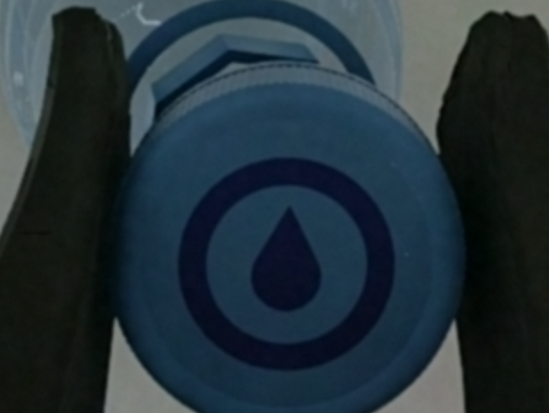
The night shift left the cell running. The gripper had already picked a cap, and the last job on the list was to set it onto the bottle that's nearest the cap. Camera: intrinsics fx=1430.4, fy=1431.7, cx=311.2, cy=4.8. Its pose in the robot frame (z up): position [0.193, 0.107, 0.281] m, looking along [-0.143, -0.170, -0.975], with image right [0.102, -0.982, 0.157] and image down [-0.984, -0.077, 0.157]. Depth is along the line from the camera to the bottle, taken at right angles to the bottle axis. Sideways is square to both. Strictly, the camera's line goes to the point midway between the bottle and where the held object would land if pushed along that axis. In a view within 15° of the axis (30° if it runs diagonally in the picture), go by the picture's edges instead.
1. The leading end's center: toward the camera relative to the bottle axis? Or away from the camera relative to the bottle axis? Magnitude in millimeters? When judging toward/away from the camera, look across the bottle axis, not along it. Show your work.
Leading end at (284, 227), bottle at (256, 160)
Gap along the axis ≈ 22.7 mm
Pushed straight on, it lands at (255, 163)
Its miss has a component of 2.1 px away from the camera
Scale that way ≈ 8.87 px/mm
Offset = 2.1 / 8.87 = 0.2 mm
Answer: 0.2 mm away
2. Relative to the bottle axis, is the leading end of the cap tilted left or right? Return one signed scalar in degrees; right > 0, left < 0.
5
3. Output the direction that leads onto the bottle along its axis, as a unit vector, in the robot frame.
[0.00, 0.00, -1.00]
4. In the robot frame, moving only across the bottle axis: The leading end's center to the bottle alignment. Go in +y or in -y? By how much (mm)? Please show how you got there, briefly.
Move right ≈ 0.2 mm, along [0.48, -0.88, 0.00]
Move away from the camera ≈ -0.2 mm, along [-0.88, -0.48, 0.00]
y: 0.2 × -0.88 + -0.2 × -0.48 = -0.1 mm
Answer: 0.1 mm -y
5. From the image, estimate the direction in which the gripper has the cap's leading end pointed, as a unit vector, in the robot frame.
[-0.07, -0.13, -0.99]
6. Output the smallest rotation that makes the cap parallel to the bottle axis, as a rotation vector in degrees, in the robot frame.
[8, -4, 0]
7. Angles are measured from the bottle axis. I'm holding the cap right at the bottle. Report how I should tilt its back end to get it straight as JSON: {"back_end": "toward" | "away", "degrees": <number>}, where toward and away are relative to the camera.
{"back_end": "away", "degrees": 7}
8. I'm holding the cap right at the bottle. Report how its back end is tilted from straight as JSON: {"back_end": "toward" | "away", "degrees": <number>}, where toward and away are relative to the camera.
{"back_end": "toward", "degrees": 7}
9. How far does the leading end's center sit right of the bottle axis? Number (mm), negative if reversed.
-0.2
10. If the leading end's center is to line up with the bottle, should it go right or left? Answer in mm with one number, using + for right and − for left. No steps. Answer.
0.2
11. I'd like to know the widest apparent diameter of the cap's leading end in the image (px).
337
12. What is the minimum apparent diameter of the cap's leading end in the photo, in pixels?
330
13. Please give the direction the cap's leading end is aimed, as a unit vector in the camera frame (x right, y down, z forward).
[-0.03, -0.08, 1.00]
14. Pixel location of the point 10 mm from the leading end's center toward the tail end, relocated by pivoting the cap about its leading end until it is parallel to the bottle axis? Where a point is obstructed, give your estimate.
(300, 263)
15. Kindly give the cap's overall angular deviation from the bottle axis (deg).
9
